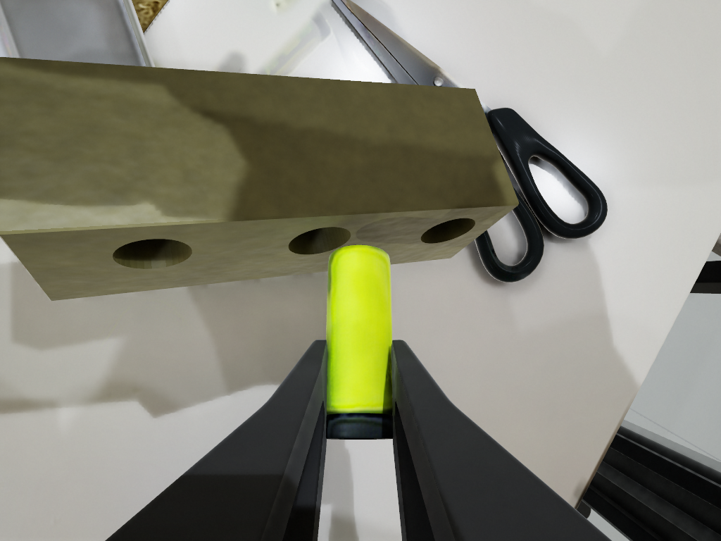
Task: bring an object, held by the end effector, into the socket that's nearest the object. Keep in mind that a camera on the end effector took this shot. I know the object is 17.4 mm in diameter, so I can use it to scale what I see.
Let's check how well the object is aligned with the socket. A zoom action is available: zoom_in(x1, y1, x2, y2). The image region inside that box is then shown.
zoom_in(220, 80, 600, 460)
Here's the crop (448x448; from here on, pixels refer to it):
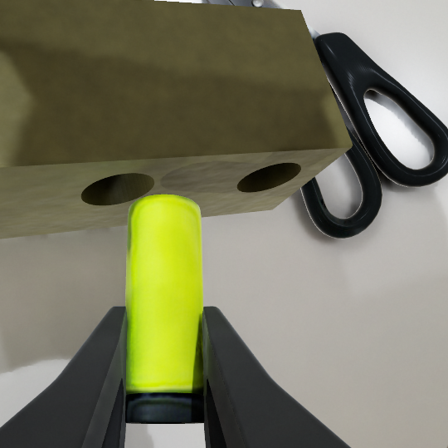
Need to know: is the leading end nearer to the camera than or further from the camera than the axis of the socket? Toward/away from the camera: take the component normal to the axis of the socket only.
Nearer
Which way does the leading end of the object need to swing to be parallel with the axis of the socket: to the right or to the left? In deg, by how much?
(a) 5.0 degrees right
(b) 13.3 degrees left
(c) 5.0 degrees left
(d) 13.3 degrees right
b
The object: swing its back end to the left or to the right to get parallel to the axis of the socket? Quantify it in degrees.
Right, 13.3 degrees
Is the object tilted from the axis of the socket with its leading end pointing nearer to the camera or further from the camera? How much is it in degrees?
Further, 3.4 degrees
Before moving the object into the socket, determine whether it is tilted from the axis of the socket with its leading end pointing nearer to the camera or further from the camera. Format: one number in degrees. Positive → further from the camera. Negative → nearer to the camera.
3.4
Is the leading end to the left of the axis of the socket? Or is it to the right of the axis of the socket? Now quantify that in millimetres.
Right, 10.0 mm
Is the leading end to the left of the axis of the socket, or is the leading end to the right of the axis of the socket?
Right
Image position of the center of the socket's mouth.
(118, 190)
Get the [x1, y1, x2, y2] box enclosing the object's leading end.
[128, 192, 200, 220]
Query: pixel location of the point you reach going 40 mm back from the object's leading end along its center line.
(164, 381)
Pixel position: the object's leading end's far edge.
(165, 220)
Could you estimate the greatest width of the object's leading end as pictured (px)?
71 px
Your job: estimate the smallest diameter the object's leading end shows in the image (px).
28 px
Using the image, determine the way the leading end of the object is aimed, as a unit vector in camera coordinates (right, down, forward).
[0.00, -0.93, 0.36]
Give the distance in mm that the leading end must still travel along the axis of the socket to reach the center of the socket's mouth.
8.6 mm
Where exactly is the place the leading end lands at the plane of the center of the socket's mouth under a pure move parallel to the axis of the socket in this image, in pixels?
(156, 174)
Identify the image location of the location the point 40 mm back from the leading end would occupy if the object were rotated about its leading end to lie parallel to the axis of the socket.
(207, 376)
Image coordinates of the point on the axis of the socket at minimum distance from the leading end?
(125, 222)
